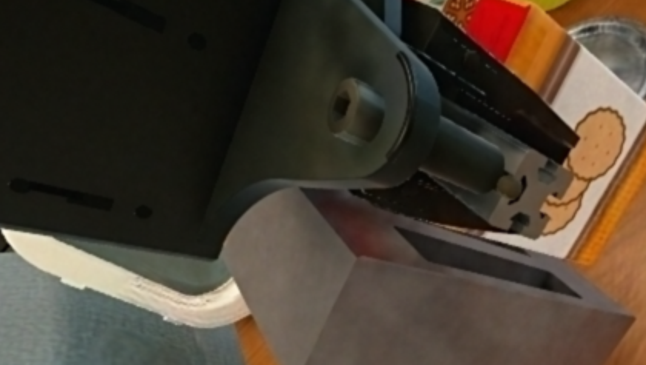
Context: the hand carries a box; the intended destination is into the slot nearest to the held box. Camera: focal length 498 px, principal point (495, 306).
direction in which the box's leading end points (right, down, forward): [-0.46, 0.83, 0.32]
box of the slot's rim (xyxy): [391, 224, 584, 299]

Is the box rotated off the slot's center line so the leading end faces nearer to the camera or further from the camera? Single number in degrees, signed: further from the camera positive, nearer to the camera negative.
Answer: +1

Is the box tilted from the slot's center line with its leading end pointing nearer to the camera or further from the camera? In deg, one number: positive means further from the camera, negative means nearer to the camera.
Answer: +1
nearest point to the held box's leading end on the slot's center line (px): (519, 239)
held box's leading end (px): (507, 235)
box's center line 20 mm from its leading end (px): (542, 170)
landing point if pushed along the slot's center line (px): (490, 264)
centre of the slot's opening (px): (502, 267)

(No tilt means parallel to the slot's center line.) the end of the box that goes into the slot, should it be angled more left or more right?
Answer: left

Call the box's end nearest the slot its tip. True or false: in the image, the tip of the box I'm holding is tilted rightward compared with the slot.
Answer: True
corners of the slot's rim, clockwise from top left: (391, 224), (550, 271), (584, 299), (426, 261)

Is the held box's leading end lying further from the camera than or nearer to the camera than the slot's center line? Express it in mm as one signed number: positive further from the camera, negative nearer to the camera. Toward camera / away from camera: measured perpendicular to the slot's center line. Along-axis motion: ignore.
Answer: -4.7

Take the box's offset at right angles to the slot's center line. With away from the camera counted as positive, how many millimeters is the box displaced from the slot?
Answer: -4.7 mm
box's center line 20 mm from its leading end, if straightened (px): (544, 172)
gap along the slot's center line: 10.0 mm

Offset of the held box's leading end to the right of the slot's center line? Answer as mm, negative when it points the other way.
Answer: -3.4
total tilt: 2°
